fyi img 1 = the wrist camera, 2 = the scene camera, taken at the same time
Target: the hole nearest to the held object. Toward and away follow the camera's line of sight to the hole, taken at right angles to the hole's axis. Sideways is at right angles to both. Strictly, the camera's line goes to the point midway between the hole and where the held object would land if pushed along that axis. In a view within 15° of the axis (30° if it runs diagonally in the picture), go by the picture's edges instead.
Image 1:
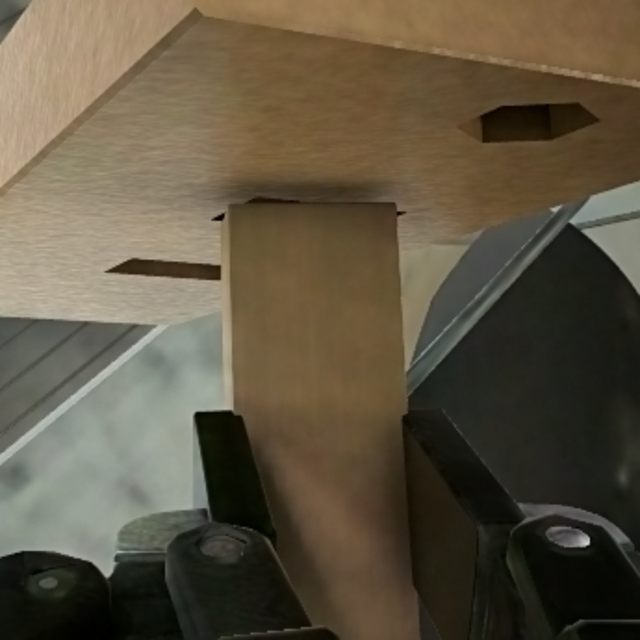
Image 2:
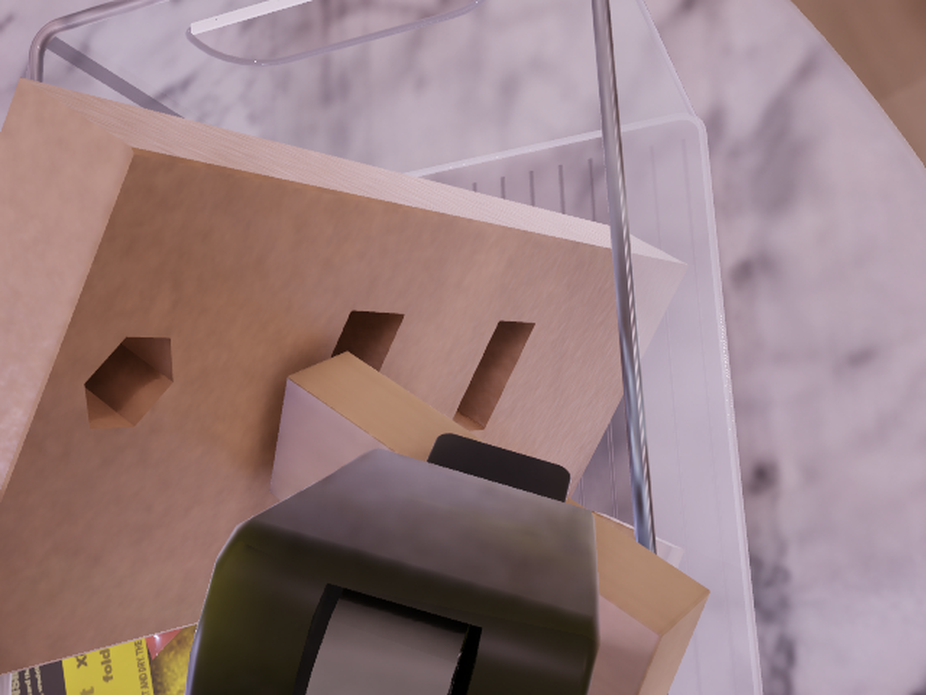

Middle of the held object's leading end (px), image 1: (304, 214)
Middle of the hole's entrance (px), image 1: (307, 216)
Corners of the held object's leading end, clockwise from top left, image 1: (228, 202), (397, 201), (375, 224), (219, 225)
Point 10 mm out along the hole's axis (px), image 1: (308, 275)
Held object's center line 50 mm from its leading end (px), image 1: (317, 544)
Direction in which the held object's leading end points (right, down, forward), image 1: [-0.01, -0.98, 0.19]
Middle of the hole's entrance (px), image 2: (349, 379)
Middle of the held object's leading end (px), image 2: (307, 421)
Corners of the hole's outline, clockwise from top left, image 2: (351, 310), (405, 314), (347, 442), (290, 447)
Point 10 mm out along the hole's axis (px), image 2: (388, 406)
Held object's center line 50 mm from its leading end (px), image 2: (528, 579)
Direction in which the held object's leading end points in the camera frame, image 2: [-0.75, -0.47, 0.46]
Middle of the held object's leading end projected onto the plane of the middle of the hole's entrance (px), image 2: (297, 414)
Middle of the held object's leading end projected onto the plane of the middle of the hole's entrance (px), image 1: (304, 197)
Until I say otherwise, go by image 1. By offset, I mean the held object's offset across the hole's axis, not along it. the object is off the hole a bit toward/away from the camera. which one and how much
toward, 13.1 mm
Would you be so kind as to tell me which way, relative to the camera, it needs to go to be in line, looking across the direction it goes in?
Away from the camera
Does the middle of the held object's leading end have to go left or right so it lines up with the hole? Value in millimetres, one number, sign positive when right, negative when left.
0.4
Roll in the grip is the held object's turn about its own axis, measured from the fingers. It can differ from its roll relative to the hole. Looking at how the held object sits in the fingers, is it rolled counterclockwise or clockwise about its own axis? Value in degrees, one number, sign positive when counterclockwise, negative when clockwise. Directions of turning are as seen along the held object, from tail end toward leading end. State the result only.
1
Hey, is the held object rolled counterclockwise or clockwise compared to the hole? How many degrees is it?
Counterclockwise, 20°
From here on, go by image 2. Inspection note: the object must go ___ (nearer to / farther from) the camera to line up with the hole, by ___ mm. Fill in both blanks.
Farther from, 7.9 mm
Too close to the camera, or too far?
Too close.
